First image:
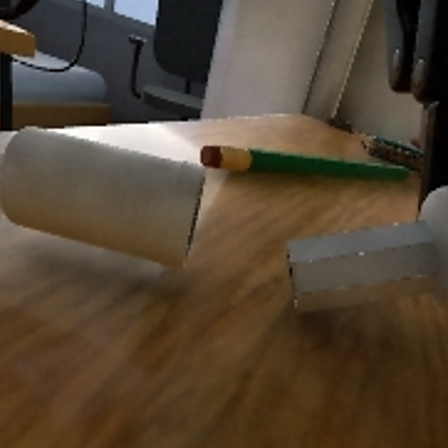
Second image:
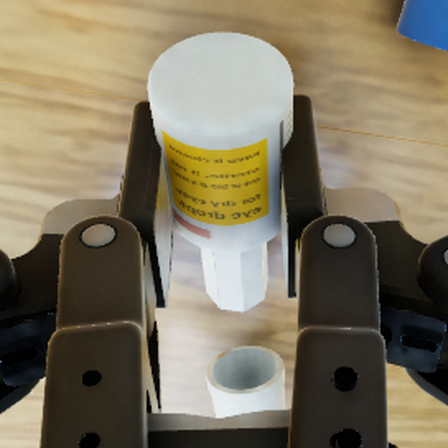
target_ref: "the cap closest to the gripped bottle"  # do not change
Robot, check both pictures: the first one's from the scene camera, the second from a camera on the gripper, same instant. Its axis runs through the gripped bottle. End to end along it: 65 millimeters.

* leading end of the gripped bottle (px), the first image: (291, 276)
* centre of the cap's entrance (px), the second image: (244, 368)
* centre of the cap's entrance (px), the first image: (194, 219)
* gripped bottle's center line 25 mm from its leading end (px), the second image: (232, 220)
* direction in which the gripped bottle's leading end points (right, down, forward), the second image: [0.00, 0.58, 0.82]
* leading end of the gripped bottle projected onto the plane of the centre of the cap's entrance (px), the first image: (187, 251)
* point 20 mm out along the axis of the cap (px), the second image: (235, 301)
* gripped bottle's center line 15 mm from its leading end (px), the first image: (366, 264)
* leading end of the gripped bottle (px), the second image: (237, 286)
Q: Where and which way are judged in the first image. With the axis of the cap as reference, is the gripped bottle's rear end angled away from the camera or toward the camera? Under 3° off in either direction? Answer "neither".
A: toward
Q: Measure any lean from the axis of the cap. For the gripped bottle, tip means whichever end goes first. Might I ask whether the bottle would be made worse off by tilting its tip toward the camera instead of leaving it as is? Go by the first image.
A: No
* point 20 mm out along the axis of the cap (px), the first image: (297, 246)
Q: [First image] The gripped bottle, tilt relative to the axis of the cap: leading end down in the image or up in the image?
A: down
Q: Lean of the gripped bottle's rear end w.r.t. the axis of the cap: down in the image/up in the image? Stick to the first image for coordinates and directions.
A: up
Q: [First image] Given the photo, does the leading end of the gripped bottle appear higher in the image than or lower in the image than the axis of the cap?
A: lower
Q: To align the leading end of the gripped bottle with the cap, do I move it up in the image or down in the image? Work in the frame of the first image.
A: up
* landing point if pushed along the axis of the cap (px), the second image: (246, 353)
